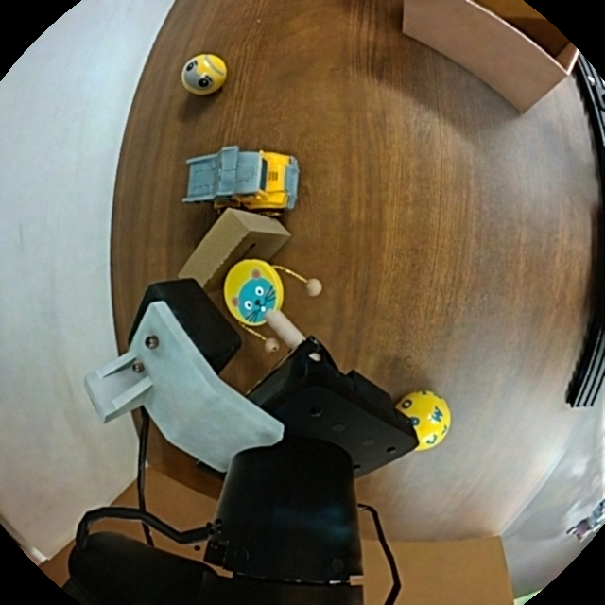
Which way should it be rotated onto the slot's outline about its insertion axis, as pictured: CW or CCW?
CW
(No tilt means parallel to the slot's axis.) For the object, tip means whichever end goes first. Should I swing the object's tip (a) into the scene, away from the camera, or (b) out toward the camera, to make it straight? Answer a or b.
b
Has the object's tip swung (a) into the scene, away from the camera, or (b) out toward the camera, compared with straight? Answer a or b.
a
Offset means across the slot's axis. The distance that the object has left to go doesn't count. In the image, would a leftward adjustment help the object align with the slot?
No
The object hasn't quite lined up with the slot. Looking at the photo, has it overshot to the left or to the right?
It has overshot to the left.
